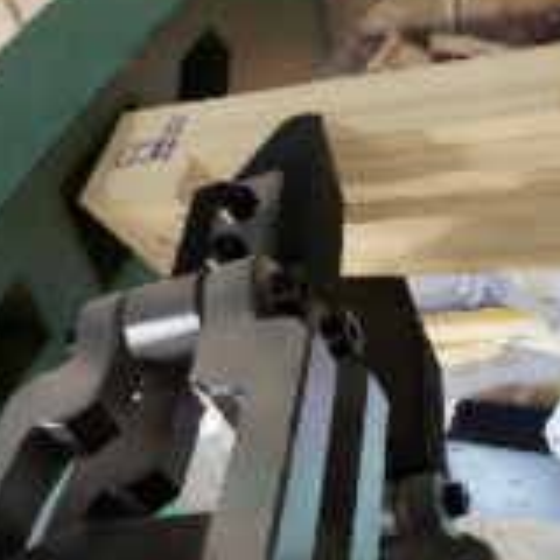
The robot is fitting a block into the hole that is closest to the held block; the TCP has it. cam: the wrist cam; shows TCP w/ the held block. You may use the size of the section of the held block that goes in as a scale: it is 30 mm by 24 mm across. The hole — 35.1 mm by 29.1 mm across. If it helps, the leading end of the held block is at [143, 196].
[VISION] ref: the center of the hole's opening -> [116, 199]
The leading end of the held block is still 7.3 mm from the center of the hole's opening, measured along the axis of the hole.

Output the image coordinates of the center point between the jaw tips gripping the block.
[338, 164]

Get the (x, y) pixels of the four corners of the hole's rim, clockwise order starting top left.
[130, 101], [164, 207], [105, 292], [58, 189]

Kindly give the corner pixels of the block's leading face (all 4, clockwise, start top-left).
[123, 113], [199, 191], [163, 276], [78, 201]

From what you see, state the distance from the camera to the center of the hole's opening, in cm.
19.6 cm

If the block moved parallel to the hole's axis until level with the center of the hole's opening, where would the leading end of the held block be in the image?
[117, 188]

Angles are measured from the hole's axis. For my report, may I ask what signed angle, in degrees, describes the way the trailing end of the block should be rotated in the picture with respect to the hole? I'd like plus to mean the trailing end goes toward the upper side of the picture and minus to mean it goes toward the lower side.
-13°

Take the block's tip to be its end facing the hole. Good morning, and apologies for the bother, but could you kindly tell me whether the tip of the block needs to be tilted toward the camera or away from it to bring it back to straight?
Toward

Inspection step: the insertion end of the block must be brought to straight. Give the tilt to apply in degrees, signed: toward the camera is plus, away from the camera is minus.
16°

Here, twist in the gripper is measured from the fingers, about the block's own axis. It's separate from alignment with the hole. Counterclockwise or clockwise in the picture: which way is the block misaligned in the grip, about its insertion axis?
counterclockwise

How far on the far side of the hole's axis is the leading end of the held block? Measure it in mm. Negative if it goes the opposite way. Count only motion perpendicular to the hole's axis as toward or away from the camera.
-1.1

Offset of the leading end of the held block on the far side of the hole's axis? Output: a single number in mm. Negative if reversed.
-1.1

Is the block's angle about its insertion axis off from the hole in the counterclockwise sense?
Yes.

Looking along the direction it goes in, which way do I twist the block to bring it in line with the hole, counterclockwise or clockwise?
Twist it 11° clockwise.
